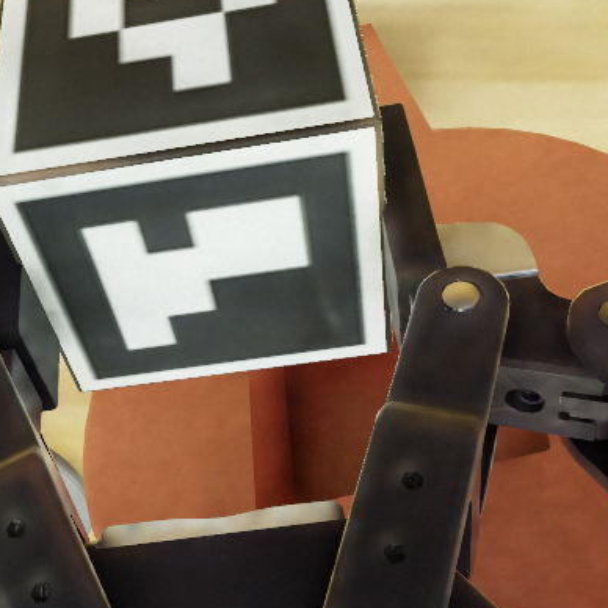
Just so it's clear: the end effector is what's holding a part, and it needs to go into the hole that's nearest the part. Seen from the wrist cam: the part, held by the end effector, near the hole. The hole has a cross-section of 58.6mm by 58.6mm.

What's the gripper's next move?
Tilt the part's tail end 12 deg left and 9 deg to the far side, pivoting on its leading end. Shift the part 16 mm right and 9 mm to the near side. Then slide it straight in.

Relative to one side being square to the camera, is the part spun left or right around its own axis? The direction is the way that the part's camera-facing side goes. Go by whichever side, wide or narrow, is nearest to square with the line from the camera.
Left

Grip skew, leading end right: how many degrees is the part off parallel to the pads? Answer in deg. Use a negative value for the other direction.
0

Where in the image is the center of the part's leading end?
(223, 252)

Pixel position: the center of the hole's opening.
(377, 364)

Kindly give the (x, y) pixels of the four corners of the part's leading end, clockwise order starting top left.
(84, 170), (348, 129), (393, 354), (78, 395)

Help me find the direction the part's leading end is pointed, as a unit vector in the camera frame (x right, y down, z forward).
[0.19, 0.62, 0.76]

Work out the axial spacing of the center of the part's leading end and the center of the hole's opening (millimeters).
42

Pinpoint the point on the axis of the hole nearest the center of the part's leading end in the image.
(312, 238)

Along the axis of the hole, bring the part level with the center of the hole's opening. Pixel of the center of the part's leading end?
(296, 373)

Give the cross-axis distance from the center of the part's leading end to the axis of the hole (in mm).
18
